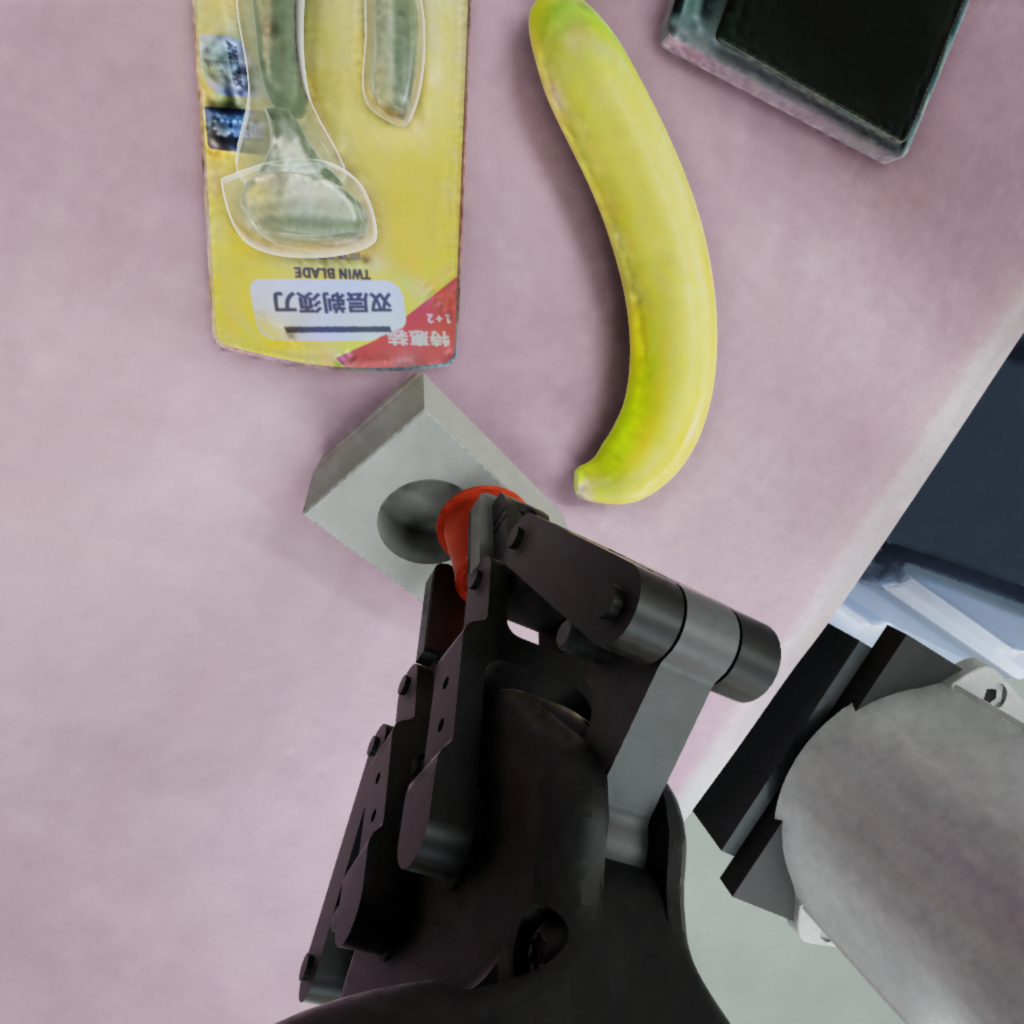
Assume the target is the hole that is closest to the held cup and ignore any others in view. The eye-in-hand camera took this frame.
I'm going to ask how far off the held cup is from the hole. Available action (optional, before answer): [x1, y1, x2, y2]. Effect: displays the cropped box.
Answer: [280, 360, 590, 670]
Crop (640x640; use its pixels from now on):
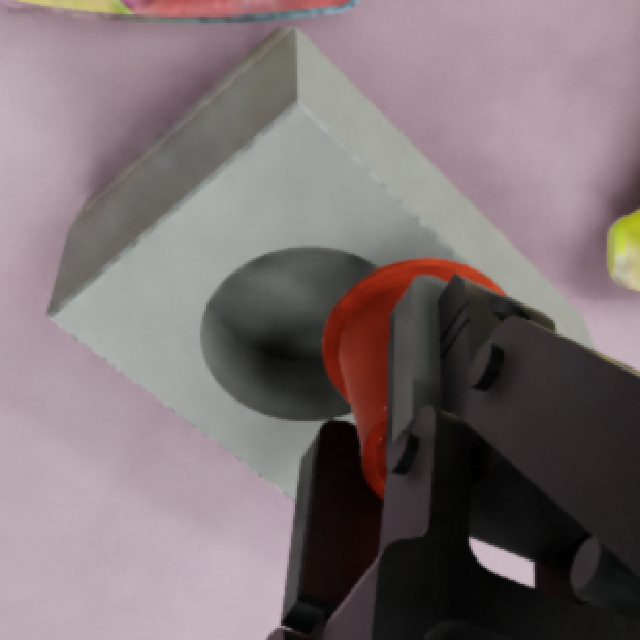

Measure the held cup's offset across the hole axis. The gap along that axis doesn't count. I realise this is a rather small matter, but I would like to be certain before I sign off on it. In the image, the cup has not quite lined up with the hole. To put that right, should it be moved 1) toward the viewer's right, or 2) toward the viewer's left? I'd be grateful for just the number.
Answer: 2

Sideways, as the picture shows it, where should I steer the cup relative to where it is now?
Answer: Further left

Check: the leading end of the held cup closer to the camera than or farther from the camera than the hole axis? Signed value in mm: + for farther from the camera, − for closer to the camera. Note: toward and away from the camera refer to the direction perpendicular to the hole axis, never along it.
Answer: -3

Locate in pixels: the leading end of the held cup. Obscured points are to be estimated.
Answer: (421, 340)

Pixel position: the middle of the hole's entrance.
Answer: (309, 337)

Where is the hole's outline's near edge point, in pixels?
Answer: (297, 247)

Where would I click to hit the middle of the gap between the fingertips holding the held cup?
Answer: (421, 416)

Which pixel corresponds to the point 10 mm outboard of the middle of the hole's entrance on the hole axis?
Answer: (310, 374)

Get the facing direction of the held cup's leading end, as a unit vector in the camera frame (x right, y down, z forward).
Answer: [-0.12, -0.55, 0.82]

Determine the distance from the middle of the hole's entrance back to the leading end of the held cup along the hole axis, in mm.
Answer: 8

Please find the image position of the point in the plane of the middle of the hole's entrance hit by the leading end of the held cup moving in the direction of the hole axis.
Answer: (417, 313)
